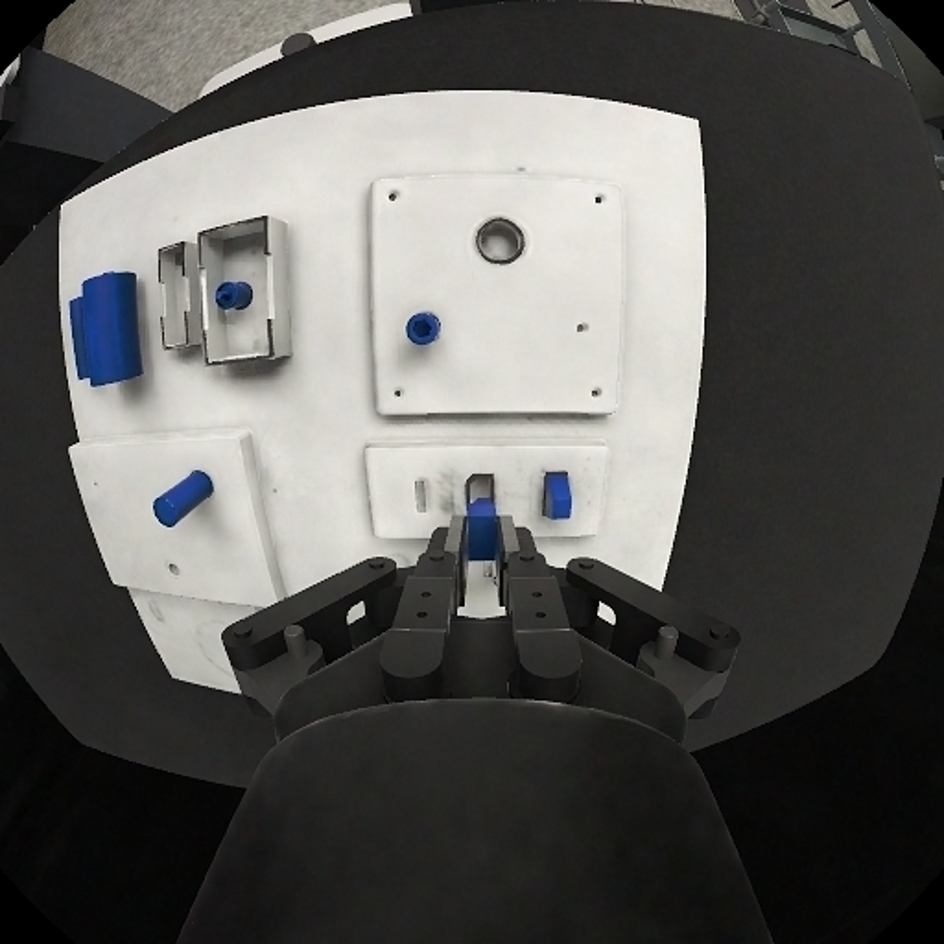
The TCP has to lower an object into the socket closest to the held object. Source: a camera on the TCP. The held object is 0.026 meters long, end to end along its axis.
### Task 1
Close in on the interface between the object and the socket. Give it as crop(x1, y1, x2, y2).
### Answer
crop(360, 420, 550, 610)
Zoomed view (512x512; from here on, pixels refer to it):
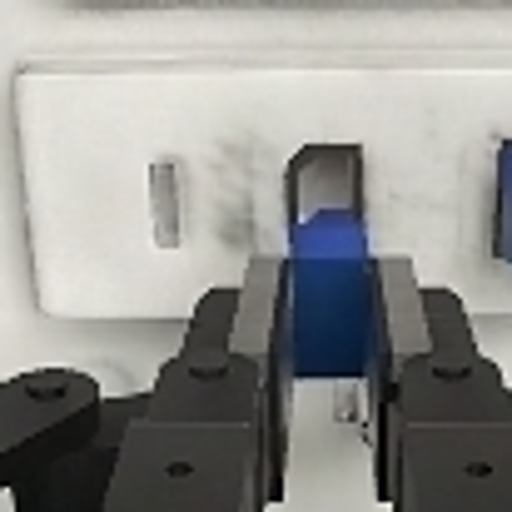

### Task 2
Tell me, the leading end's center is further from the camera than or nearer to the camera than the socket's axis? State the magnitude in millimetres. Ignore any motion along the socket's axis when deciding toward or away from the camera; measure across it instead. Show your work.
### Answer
Leading end at (326, 255), socket at (324, 203)
Gap along the axis ≈ 9.9 mm
Pushed straight in, it lands at (325, 231)
Its miss has a component of 27.3 px further from the camera
Scale that way ≈ 5.02 px/mm
Offset = 27.3 / 5.02 = 5.4 mm
Final answer: Further, 5.4 mm

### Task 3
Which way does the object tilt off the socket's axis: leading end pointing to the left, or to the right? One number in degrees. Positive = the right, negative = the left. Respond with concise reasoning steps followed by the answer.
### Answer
Leading end at (326, 255)
20 mm back along its center line: (329, 305)
If it were straight, that would be at (328, 313)
The difference has a component of 1.8 px to the right
At about 6.35 px/mm, that's 1.8 / 6.35 = 0.3 mm
Its tail end leans asin(0.3 / 20) = 1° that way, so its leading end points to the left
Final answer: -1
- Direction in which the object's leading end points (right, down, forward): [-0.01, -0.30, 0.95]
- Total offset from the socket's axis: 5.4 mm
